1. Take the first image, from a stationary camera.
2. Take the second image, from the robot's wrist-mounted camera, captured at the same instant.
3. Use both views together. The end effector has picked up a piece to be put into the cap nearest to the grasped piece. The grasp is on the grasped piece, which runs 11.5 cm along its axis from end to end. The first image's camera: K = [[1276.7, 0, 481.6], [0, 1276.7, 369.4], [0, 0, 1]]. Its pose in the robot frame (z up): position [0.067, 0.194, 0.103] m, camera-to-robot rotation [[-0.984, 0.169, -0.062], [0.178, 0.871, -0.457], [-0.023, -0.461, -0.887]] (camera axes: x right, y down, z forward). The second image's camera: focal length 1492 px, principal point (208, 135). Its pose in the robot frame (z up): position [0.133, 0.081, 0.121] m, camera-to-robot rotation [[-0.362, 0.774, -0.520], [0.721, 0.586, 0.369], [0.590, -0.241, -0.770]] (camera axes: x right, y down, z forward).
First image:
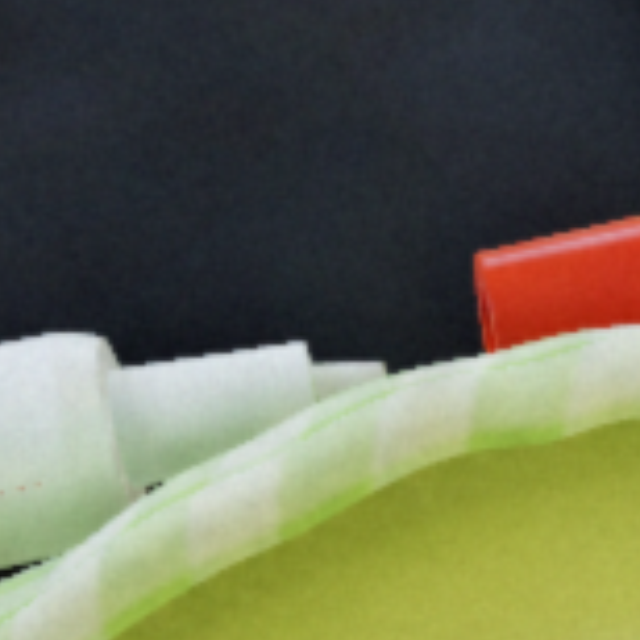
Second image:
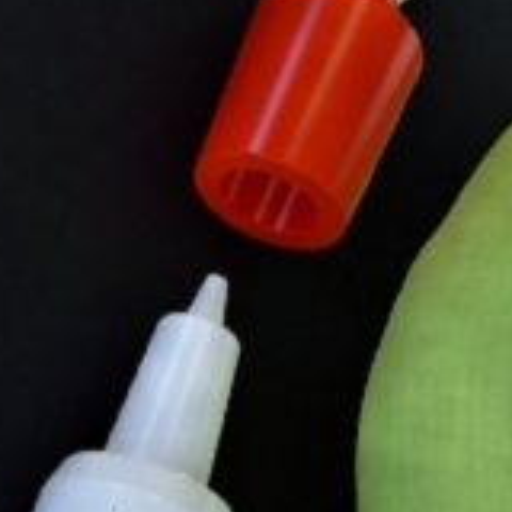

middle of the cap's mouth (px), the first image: (491, 348)
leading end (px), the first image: (386, 373)
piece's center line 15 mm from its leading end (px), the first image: (209, 411)
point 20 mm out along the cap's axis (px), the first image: (253, 389)
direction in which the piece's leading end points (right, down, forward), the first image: [0.97, -0.21, 0.13]
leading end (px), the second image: (218, 278)
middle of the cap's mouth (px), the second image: (268, 202)
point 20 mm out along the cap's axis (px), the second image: (194, 376)
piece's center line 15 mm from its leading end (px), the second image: (172, 418)
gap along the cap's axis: 9.0 mm
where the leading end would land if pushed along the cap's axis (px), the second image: (250, 204)
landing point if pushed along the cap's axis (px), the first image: (490, 355)
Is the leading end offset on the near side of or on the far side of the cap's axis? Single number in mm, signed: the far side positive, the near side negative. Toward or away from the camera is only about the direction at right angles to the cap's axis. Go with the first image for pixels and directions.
2.3
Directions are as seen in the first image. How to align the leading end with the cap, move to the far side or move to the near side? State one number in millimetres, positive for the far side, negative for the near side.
-2.3
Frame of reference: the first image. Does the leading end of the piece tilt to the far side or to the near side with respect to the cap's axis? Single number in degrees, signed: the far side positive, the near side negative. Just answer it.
4
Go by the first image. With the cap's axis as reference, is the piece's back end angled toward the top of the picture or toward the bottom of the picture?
down
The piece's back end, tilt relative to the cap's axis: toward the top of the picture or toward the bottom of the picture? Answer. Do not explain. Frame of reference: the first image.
down
